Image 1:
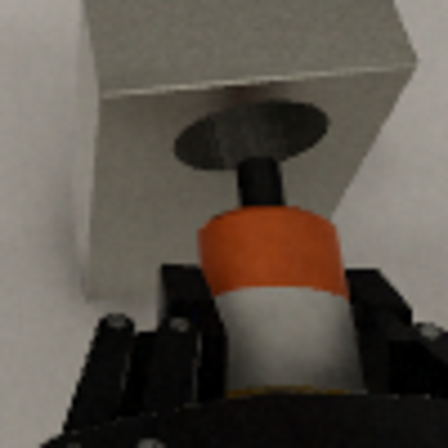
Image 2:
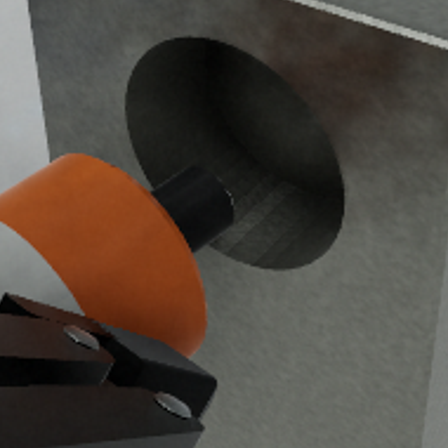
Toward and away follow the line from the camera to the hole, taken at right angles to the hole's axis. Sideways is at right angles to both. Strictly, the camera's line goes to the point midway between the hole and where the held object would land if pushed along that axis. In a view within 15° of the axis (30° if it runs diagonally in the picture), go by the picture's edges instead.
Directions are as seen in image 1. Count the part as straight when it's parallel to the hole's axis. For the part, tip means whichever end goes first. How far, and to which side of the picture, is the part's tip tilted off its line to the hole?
8° to the right
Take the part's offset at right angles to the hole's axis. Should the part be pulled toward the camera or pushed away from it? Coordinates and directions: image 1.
pulled
